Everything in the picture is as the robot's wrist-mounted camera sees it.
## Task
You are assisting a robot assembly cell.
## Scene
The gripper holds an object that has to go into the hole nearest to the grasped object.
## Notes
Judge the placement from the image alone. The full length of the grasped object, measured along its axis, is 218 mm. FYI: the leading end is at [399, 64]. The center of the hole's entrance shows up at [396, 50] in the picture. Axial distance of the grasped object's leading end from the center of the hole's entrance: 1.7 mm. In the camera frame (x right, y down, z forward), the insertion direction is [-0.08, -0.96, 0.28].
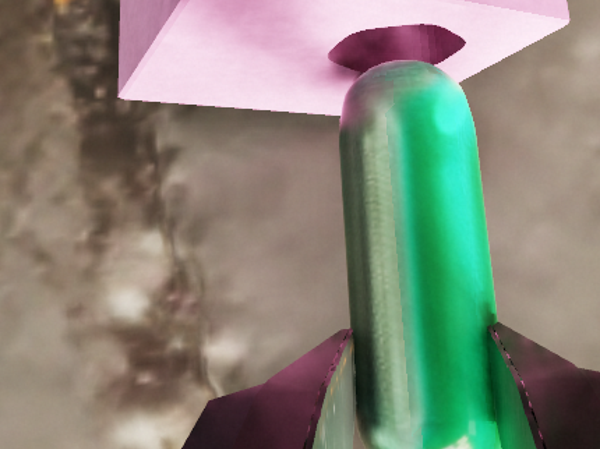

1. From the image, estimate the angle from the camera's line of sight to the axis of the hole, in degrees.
69°
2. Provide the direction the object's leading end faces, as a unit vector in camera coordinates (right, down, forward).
[-0.08, -0.96, 0.27]
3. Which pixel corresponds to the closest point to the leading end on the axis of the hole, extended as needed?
[397, 60]
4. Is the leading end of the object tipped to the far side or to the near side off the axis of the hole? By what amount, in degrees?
Near side, 1°
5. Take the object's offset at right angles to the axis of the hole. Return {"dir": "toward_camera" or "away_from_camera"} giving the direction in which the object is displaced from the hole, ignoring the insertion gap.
{"dir": "away_from_camera"}
